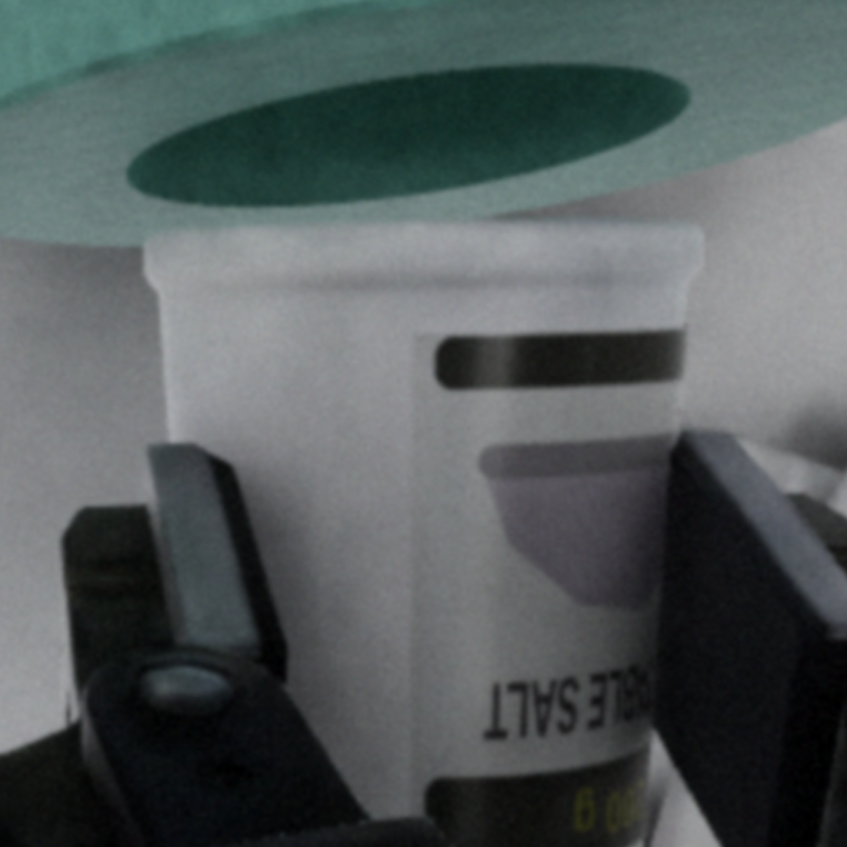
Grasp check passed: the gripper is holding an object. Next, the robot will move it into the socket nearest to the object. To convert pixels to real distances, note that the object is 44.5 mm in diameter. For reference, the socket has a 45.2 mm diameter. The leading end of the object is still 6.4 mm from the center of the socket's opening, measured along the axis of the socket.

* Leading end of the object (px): [419, 222]
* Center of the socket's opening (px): [402, 144]
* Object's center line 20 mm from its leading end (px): [415, 469]
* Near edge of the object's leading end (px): [412, 217]
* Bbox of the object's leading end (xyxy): [145, 217, 703, 226]
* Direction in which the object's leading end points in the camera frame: [-0.01, -0.99, -0.15]
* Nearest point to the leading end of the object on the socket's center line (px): [411, 223]
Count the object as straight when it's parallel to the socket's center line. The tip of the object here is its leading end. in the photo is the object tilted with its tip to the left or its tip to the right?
right
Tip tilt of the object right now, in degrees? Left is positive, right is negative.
-7°
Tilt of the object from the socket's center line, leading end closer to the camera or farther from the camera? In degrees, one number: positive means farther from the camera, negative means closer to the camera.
-9
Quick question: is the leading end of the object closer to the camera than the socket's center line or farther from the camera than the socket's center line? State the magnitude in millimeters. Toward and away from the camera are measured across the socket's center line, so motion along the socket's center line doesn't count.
0.2 mm farther
